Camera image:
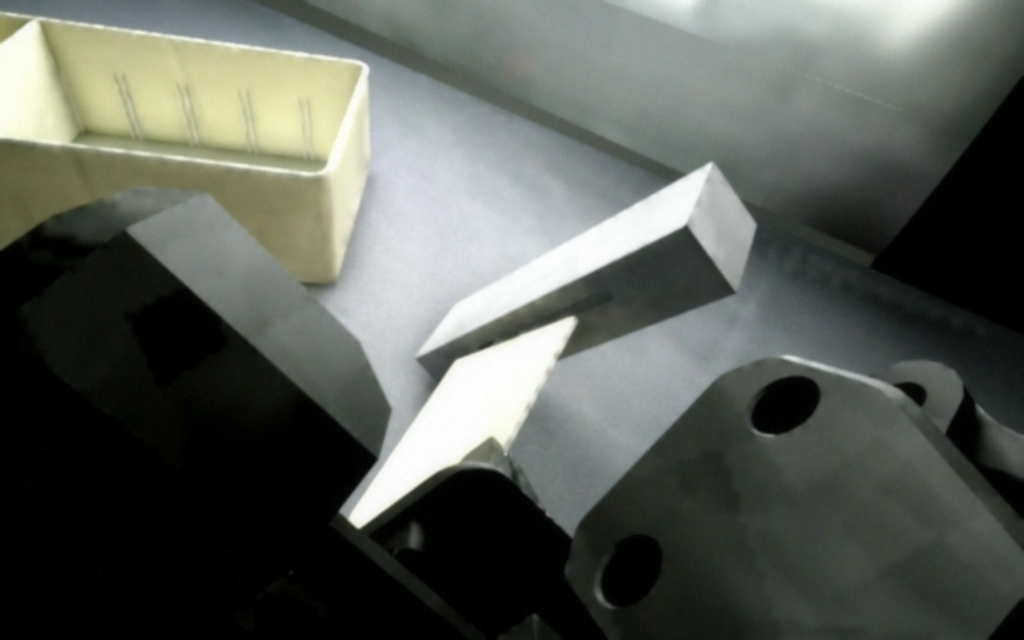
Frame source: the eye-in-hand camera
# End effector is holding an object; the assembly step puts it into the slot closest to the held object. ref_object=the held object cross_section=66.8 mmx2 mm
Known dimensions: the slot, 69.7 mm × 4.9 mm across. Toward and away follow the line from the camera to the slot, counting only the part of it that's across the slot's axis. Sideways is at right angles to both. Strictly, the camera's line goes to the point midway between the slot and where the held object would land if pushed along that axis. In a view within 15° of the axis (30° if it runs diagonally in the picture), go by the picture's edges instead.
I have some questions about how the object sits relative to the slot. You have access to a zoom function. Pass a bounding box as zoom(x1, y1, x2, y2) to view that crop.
zoom(380, 230, 670, 520)
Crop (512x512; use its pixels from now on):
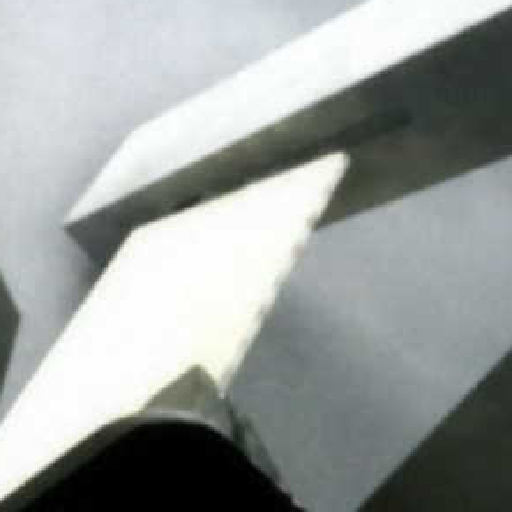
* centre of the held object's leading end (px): (231, 198)
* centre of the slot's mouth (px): (280, 168)
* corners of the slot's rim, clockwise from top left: (171, 207), (398, 103), (413, 122), (185, 221)
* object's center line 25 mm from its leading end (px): (177, 286)
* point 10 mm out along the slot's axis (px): (262, 198)
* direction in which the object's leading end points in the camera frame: [0.42, -0.66, 0.62]
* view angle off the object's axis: 53°
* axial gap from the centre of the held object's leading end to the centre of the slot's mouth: 11.5 mm
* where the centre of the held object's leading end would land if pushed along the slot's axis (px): (253, 164)
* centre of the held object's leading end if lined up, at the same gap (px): (259, 203)
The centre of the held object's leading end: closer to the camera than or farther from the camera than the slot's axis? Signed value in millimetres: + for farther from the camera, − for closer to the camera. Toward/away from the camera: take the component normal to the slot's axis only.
3.3
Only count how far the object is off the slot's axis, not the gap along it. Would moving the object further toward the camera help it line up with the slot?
Yes
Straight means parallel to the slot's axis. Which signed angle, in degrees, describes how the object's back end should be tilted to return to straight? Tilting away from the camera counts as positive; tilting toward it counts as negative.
-4°
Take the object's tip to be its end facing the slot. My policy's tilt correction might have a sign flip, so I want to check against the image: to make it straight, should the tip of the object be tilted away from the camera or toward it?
The tip should be tilted away from the camera.
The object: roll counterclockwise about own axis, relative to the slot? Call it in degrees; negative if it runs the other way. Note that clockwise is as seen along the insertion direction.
-1
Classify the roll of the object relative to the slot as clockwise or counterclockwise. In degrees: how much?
1° clockwise
